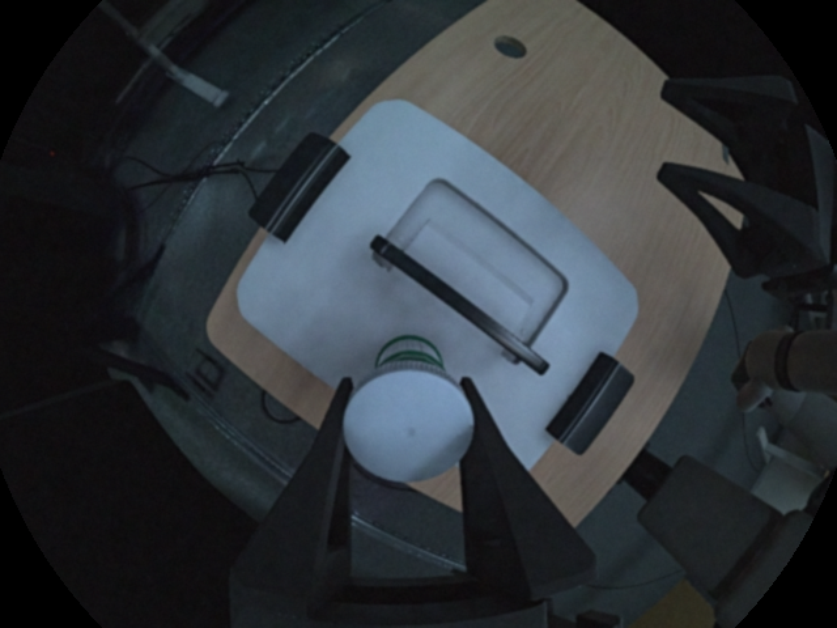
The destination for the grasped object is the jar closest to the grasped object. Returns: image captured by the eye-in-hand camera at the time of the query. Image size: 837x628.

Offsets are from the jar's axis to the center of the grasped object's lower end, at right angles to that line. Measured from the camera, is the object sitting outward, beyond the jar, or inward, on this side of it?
Inward

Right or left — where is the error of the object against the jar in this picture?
Left
